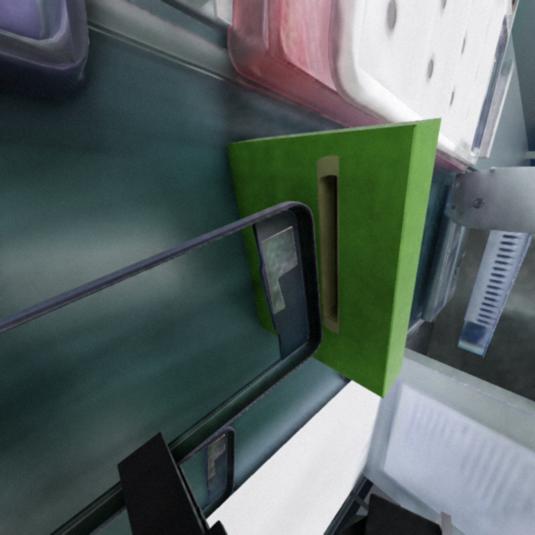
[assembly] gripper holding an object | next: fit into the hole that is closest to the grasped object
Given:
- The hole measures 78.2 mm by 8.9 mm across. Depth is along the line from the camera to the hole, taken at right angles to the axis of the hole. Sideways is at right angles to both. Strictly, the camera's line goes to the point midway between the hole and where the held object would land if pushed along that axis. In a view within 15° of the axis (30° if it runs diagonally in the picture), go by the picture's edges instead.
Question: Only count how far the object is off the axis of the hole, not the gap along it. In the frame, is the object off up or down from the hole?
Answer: down
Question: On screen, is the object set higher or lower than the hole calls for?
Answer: lower
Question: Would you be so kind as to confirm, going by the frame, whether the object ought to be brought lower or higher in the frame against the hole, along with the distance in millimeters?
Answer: Higher, 4 mm
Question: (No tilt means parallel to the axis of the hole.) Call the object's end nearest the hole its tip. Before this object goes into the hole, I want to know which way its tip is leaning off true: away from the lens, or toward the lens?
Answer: Toward the lens
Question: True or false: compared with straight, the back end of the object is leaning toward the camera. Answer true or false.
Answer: false
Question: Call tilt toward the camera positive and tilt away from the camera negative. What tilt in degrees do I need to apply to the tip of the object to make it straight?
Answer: -9°
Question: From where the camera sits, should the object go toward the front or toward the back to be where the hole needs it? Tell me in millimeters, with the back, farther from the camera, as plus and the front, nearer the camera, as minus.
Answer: +2 mm
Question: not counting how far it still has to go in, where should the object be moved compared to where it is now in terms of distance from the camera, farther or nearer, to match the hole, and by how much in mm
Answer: farther, 2 mm
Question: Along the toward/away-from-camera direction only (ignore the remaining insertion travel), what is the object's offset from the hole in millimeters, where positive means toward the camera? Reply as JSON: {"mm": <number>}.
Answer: {"mm": 2}
